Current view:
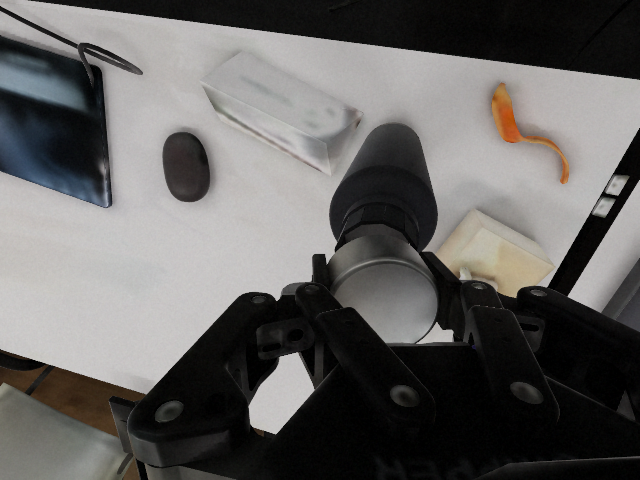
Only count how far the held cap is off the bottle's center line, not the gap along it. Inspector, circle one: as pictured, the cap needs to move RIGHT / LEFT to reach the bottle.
Left
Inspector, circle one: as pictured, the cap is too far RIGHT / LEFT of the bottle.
Right
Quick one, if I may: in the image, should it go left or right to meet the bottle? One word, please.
left
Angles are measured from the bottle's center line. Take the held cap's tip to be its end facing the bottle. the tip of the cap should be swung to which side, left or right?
right
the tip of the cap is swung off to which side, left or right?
left
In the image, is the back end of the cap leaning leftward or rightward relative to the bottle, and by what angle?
Rightward, 13°
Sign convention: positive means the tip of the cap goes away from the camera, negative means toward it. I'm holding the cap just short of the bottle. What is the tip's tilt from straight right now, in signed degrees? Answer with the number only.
5
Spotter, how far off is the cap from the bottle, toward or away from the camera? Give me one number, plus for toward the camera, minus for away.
-3.7 mm
